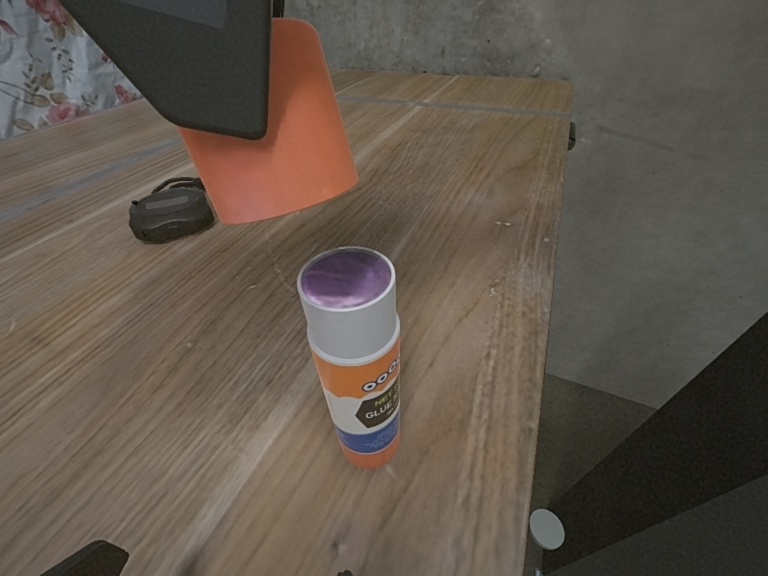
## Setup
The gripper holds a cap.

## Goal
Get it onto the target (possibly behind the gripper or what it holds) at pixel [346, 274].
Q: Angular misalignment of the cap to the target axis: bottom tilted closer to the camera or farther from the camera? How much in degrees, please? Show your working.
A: If it were straight, the cap would be seen about 64° from end-on
It's seen about 80° from end-on
Its upper end leans 80 - 64 = 16° farther from the camera, so its bottom points closer to the camera
Final answer: 16° closer
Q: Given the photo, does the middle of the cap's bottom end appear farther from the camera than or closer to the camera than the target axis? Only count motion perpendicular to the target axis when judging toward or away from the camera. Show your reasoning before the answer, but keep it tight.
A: Bottom at [291, 197], target at [346, 274]
Gap along the axis ≈ 23.2 mm
Pushed straight on, it lands at [312, 285]
Its miss has a component of 4.5 px closer to the camera
Scale that way ≈ 2.66 px/mm
Offset = 4.5 / 2.66 = 1.7 mm
Final answer: Closer
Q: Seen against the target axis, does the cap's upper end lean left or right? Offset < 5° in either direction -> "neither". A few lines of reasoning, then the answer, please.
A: Bottom at [291, 197]
10 mm back along its center line: [271, 143]
If it were straight, that would be at [278, 145]
The difference has a component of 7.8 px left
At about 5.82 px/mm, that's 7.8 / 5.82 = 1.3 mm
Its upper end leans asin(1.3 / 10) = 7° that way, so its bottom points right
Final answer: Left
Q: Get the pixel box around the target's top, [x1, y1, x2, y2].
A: [296, 245, 395, 310]
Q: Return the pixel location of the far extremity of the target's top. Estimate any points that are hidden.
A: [339, 246]
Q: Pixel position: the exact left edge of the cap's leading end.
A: [222, 217]
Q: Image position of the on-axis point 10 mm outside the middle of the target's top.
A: [341, 241]
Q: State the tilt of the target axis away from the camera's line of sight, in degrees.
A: 50
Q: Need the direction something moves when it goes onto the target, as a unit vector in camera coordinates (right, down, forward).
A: [0.03, 0.73, 0.68]
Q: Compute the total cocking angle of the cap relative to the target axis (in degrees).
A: 18
